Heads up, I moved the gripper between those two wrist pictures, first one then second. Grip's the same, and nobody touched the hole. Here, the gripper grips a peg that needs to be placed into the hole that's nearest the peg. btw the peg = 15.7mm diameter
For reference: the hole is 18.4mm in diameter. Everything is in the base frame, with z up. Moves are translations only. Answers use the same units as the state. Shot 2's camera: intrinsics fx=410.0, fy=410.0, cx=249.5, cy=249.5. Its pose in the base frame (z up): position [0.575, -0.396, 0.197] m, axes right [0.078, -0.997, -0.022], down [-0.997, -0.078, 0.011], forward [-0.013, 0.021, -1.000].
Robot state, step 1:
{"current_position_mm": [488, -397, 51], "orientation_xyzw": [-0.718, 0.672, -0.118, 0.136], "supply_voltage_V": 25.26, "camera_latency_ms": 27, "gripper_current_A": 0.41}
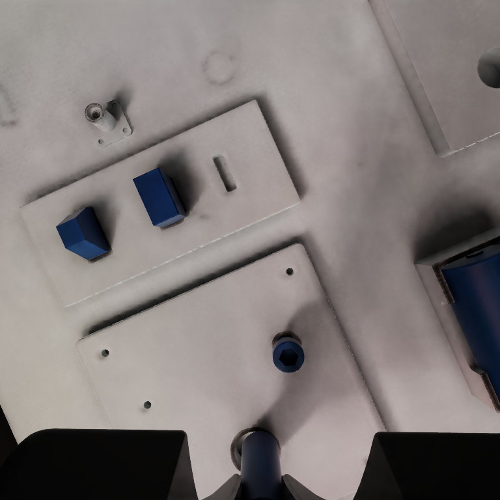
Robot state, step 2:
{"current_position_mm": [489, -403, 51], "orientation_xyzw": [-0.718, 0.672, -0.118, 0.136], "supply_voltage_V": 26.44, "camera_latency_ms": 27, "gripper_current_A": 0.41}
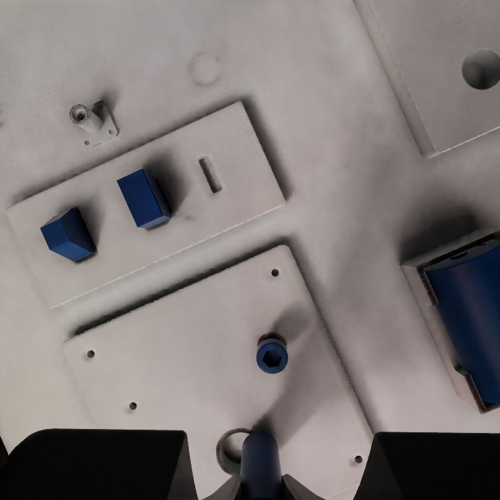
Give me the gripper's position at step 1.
[488, -397, 51]

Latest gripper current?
0.41 A
